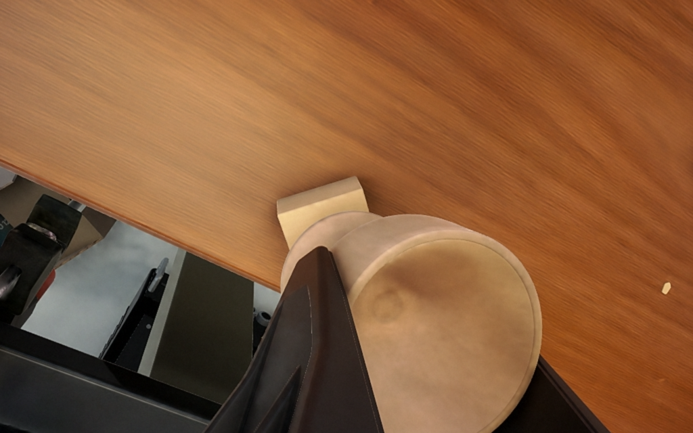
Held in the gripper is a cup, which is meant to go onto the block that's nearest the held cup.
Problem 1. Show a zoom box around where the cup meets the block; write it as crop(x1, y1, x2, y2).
crop(140, 53, 520, 433)
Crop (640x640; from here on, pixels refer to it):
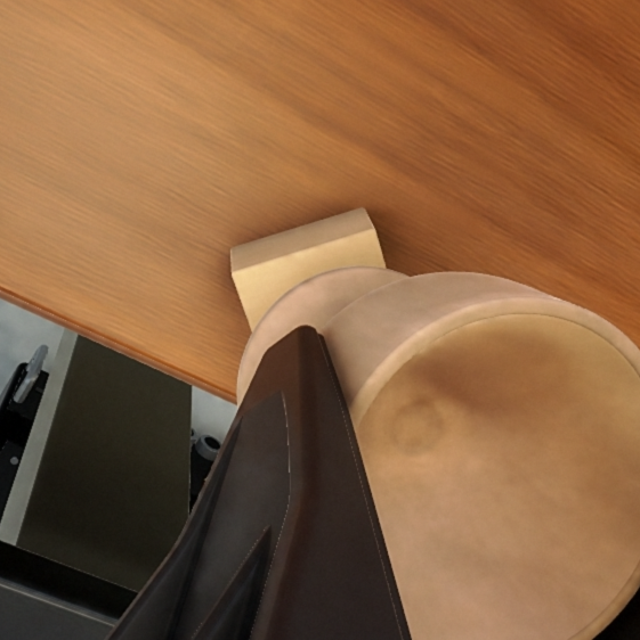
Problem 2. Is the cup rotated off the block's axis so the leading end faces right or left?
left
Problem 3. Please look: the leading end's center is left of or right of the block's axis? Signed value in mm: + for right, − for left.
1.8
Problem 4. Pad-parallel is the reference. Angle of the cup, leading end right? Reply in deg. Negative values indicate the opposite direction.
0
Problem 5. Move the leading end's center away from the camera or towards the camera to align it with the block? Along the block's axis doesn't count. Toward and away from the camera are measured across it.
towards
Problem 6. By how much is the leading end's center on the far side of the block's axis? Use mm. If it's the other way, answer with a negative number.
2.4
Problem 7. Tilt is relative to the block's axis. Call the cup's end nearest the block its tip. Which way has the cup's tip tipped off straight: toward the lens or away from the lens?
Away from the lens, by 10°.
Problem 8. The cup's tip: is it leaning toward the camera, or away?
away
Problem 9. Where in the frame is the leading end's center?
[352, 383]
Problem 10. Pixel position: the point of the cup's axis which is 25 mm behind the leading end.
[406, 422]
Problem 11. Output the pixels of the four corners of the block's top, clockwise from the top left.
[229, 272], [376, 227], [412, 355], [274, 398]
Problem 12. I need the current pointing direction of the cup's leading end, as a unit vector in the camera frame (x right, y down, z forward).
[-0.32, -0.12, 0.94]
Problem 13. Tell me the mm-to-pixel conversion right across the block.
5.1
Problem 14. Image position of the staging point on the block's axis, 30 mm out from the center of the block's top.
[342, 386]
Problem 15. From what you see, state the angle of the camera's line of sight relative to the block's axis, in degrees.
24
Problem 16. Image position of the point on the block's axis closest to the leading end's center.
[339, 374]
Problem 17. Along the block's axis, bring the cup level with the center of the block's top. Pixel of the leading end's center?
[335, 323]
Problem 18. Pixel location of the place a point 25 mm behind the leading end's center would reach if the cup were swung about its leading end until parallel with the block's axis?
[375, 461]
